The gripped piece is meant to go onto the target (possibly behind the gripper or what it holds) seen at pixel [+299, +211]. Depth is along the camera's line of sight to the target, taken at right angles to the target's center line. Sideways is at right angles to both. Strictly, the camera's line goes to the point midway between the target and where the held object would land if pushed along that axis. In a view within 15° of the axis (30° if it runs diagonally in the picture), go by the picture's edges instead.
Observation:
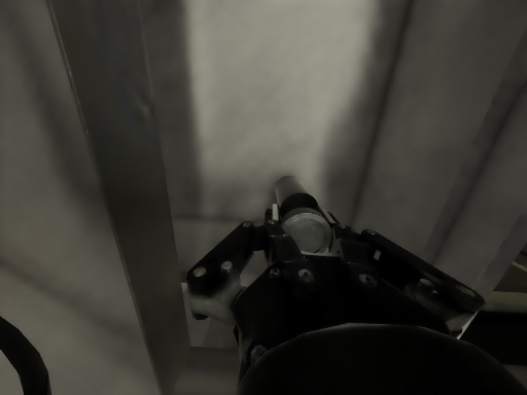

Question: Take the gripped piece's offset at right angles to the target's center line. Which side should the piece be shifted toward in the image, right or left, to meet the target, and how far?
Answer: Right, 4.4 mm
